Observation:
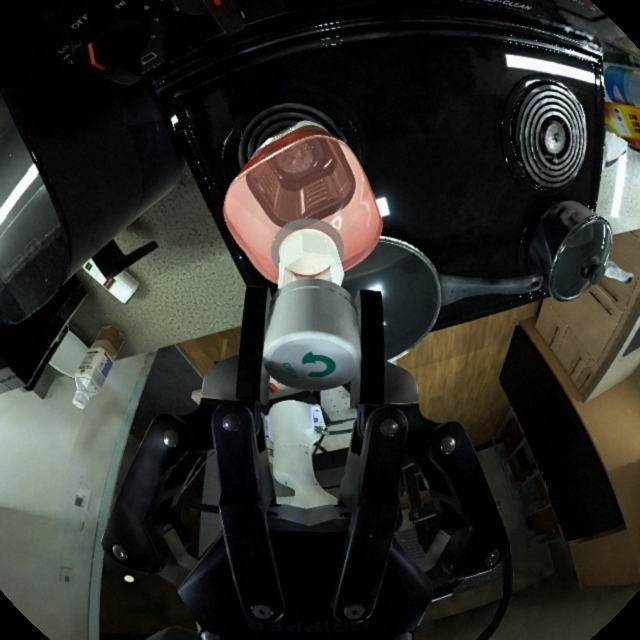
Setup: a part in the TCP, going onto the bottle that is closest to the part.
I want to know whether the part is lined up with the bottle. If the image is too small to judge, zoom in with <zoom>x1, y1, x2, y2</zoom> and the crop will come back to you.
<zoom>210, 230, 390, 410</zoom>
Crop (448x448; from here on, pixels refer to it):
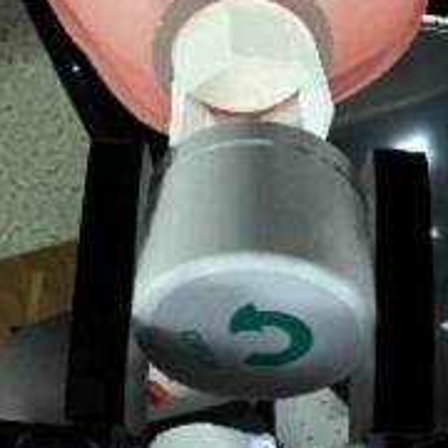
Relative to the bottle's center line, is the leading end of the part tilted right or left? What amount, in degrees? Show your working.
Leading end at [256, 208]
20 mm back along its center line: [254, 321]
If it were straight, that would be at [266, 313]
The difference has a component of 12.8 px left
At about 8.17 px/mm, that's 12.8 / 8.17 = 1.6 mm
Its back end leans asin(1.6 / 20) = 5° that way, so its leading end points right
=> 5 degrees right
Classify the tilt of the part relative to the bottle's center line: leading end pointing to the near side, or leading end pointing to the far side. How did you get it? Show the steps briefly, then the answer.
Leading end at [256, 208]
20 mm back along its center line: [254, 321]
If it were straight, that would be at [266, 313]
The difference has a component of 7.1 px to the far side
At about 5.4 px/mm, that's 7.1 / 5.4 = 1.3 mm
Its back end leans asin(1.3 / 20) = 4° that way, so its leading end points to the near side
=> near side
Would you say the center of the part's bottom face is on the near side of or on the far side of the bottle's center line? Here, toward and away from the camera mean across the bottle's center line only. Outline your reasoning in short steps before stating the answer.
Leading end at [256, 208], bottle at [251, 127]
Gap along the axis ≈ 14.9 mm
Pushed straight on, it lands at [251, 148]
Its miss has a component of 21.0 px to the far side
Scale that way ≈ 5.27 px/mm
Offset = 21.0 / 5.27 = 4.0 mm
=> far side
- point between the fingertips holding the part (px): [258, 168]
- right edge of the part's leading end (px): [367, 204]
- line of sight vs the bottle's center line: 33 degrees
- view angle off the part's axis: 44 degrees
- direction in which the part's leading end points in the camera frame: [0.00, -0.71, 0.71]
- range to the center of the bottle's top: 11.2 cm
